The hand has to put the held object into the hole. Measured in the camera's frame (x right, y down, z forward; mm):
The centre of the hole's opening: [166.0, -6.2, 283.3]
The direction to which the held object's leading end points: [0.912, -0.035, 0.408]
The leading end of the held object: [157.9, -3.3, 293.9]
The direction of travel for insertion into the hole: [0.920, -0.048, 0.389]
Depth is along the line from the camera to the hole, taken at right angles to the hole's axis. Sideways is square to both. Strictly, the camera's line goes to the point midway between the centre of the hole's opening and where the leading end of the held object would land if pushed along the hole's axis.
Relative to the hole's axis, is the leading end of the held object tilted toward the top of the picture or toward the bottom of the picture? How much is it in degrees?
Down, 1°

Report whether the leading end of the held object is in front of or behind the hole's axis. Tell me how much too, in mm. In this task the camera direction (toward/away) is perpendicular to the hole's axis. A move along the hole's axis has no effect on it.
Behind, 13 mm

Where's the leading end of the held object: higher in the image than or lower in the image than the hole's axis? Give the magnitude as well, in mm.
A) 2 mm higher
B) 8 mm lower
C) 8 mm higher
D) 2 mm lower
D

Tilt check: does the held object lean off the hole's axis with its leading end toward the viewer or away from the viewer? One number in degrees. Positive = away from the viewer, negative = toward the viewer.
+1
